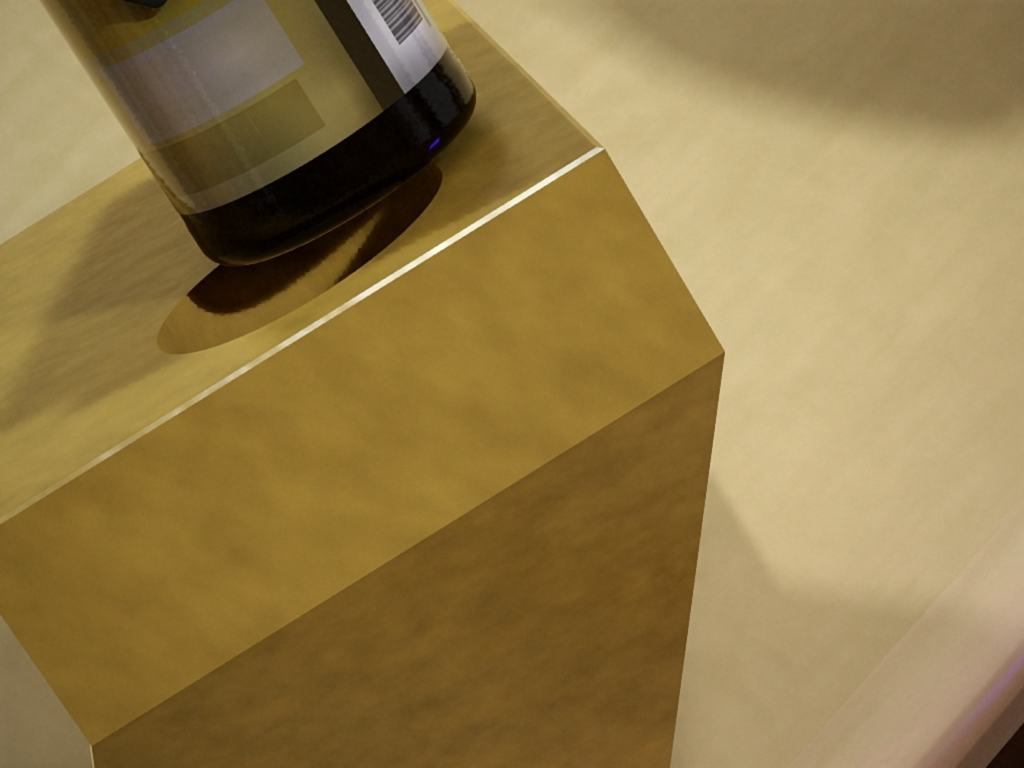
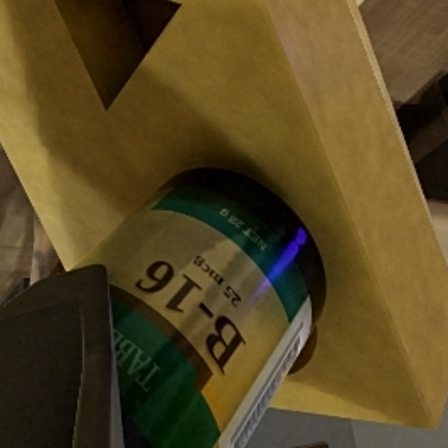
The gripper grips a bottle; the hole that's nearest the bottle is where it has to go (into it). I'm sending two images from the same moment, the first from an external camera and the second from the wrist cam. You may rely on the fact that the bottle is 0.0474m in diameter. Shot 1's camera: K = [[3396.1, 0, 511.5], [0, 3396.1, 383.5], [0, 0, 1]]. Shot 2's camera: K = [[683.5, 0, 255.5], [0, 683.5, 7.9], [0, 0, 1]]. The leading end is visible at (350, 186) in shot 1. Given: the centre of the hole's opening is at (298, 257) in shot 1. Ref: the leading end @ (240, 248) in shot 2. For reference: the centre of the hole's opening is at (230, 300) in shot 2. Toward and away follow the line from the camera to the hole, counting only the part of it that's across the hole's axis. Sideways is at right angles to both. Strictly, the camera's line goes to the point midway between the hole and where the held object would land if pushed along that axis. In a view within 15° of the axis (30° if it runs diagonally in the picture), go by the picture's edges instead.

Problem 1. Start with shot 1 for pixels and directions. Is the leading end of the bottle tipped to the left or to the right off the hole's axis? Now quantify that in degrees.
Right, 1°
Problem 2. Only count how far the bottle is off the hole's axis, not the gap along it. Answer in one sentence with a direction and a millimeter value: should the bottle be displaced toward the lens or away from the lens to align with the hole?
It should be displaced 16.1 mm toward the lens.
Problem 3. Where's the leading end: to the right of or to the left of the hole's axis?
Right
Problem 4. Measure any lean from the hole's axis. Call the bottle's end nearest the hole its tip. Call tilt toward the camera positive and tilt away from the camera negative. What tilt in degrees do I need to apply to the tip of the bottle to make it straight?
-2°
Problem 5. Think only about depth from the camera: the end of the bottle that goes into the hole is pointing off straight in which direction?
Toward the camera
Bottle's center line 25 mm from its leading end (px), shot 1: (260, 44)
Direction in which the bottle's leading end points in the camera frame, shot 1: [0.51, 0.81, 0.28]
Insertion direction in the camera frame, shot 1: [0.50, 0.81, 0.31]
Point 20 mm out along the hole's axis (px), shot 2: (187, 361)
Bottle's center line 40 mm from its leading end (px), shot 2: (136, 376)
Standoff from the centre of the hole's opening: 0.9 mm
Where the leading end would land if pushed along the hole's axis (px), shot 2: (242, 246)
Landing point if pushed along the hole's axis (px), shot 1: (353, 191)
